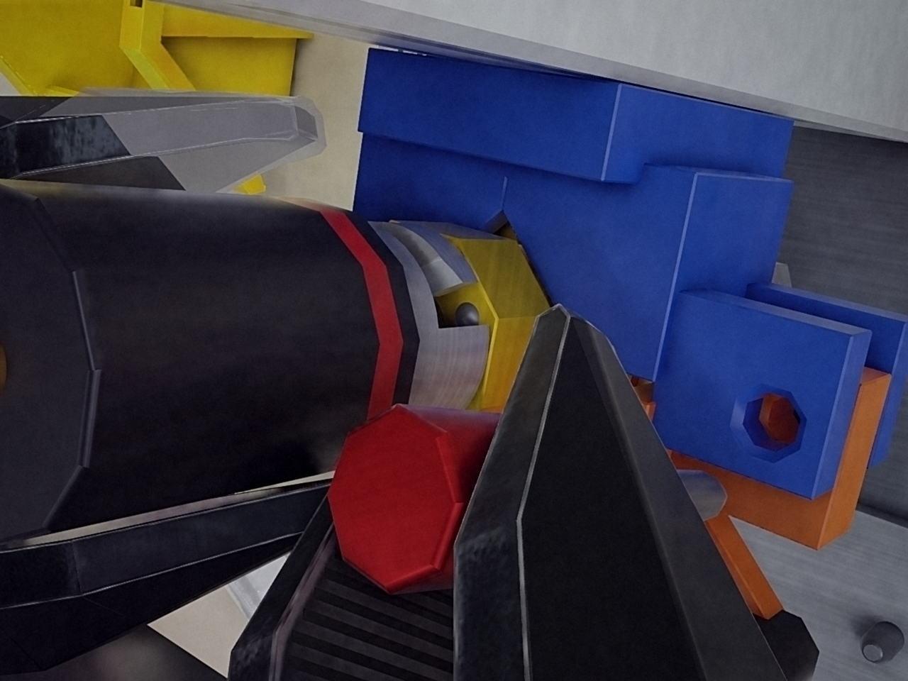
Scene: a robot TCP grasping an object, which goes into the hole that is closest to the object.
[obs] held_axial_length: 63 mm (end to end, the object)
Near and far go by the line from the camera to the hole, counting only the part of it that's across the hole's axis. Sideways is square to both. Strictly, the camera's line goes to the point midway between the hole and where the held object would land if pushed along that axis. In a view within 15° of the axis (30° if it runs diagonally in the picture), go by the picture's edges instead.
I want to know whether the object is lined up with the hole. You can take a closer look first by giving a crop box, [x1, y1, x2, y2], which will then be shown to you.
[608, 300, 908, 600]
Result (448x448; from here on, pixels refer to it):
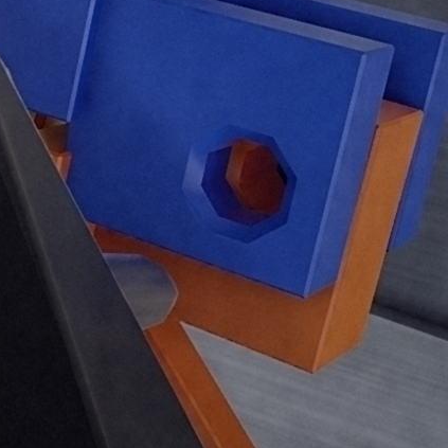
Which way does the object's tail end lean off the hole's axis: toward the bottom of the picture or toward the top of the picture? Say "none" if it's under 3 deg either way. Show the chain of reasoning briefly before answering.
Leading end at (164, 292)
10 mm back along its center line: (109, 293)
If it were straight, that would be at (113, 316)
The difference has a component of 22.8 px toward the top of the picture
At about 12.53 px/mm, that's 22.8 / 12.53 = 1.8 mm
Its tail end leans asin(1.8 / 10) = 10° that way, so its leading end points toward the bottom of the picture
Answer: up
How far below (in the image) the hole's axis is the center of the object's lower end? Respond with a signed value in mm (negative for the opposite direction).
+6.2
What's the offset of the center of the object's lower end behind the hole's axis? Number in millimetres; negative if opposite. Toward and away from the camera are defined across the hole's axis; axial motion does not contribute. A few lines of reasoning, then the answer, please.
Leading end at (164, 292), hole at (238, 183)
Gap along the axis ≈ 6.1 mm
Pushed straight in, it lands at (193, 279)
Its miss has a component of 81.0 px away from the viewer
Scale that way ≈ 10.48 px/mm
Offset = 81.0 / 10.48 = 7.7 mm
Answer: +7.7
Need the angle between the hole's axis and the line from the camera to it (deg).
24
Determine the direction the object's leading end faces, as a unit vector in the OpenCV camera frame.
[0.63, 0.11, 0.77]
